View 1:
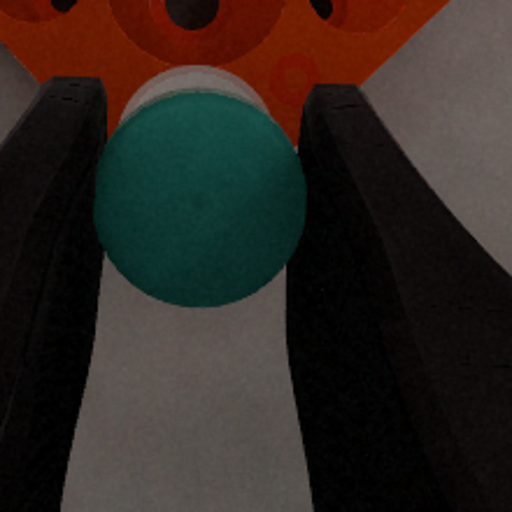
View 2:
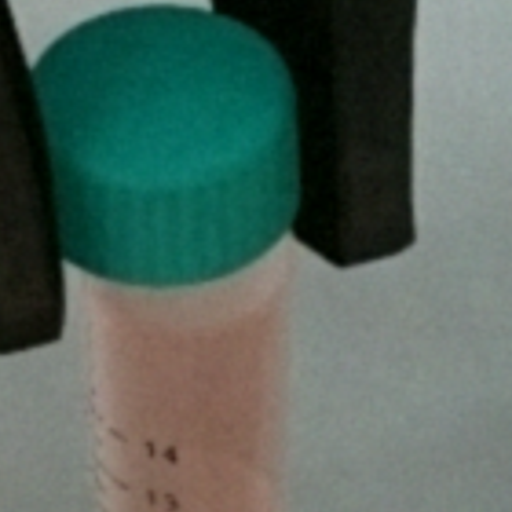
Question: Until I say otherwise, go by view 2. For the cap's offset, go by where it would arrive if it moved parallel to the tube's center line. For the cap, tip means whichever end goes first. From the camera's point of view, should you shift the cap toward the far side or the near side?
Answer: The near side
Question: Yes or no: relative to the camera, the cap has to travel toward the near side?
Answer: Yes
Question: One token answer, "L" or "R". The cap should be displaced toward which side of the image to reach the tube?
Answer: R
